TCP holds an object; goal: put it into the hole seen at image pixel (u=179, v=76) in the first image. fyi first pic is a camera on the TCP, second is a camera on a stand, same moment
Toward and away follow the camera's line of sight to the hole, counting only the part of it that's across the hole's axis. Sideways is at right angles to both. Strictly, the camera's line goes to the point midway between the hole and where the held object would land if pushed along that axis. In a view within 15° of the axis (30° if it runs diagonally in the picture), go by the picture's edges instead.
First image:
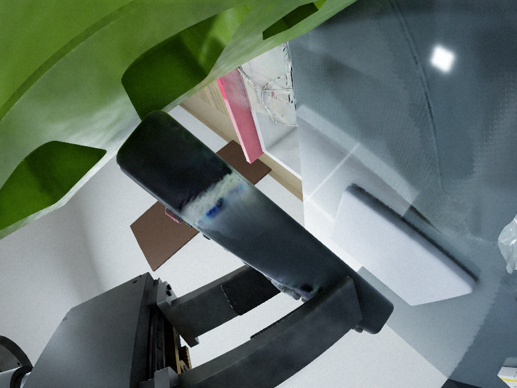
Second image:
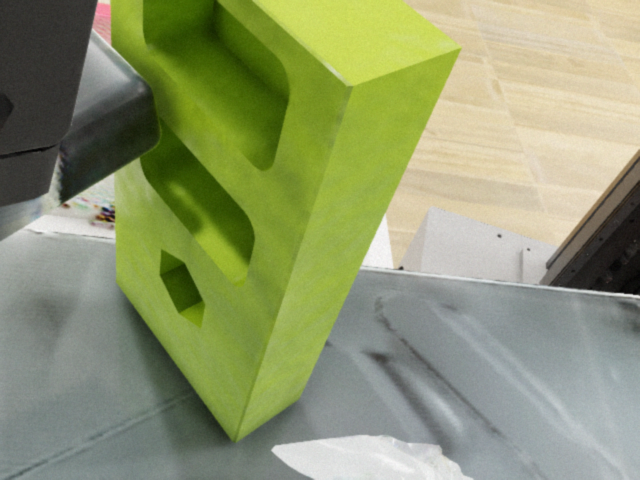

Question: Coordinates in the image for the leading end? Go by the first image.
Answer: (140, 141)
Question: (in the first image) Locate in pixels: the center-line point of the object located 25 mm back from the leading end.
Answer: (190, 181)
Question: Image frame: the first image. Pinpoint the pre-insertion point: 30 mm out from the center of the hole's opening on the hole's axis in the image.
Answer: (247, 169)
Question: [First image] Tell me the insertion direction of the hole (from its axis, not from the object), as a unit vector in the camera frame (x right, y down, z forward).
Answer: [-0.55, -0.76, -0.35]
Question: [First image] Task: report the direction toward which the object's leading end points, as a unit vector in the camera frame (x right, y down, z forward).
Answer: [-0.73, -0.60, -0.33]
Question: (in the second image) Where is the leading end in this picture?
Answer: (112, 63)
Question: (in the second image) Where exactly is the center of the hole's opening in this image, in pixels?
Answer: (191, 196)
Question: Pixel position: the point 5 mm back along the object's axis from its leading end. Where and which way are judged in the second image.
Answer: (94, 73)
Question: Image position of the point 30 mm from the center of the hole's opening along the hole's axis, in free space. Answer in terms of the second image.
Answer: (79, 241)
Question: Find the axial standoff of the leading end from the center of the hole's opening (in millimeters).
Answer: 3.1
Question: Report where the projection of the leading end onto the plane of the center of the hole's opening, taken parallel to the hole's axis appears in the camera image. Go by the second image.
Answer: (123, 61)
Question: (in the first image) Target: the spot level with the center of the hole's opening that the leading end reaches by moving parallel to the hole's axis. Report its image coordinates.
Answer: (135, 134)
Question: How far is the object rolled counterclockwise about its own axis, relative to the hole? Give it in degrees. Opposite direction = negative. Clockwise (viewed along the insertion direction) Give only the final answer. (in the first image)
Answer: -2
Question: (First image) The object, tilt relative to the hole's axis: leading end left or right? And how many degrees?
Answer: 13 degrees left
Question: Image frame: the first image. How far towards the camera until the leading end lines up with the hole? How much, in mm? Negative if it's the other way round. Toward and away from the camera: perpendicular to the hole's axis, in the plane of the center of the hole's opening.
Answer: 31.8
